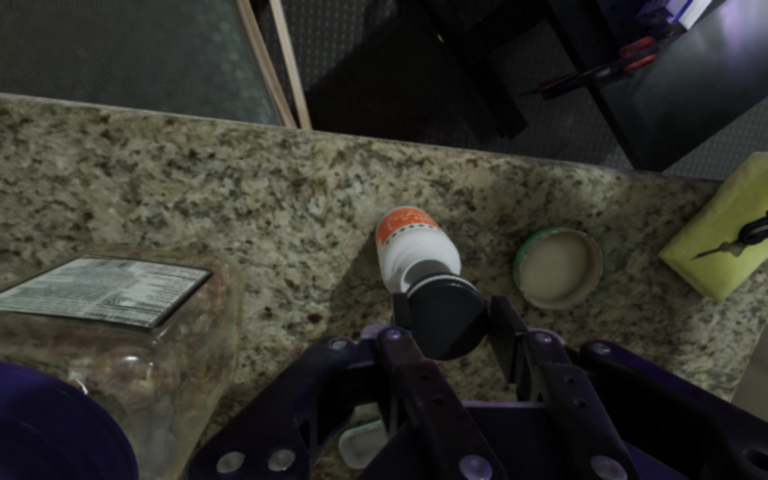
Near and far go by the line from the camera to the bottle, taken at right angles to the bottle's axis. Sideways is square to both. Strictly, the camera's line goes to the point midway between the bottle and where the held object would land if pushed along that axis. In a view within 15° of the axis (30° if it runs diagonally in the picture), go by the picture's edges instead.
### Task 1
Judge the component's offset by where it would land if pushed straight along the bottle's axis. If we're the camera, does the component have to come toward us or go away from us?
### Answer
toward us
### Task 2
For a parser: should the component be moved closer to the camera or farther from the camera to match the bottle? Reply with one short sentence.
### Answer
It should be moved closer to the camera.
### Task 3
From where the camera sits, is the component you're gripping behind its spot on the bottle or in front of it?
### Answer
Behind
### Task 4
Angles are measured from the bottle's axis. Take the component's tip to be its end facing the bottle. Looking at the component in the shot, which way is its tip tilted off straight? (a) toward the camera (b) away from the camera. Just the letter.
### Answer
b
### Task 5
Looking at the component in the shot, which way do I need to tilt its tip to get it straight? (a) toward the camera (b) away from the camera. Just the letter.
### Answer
a
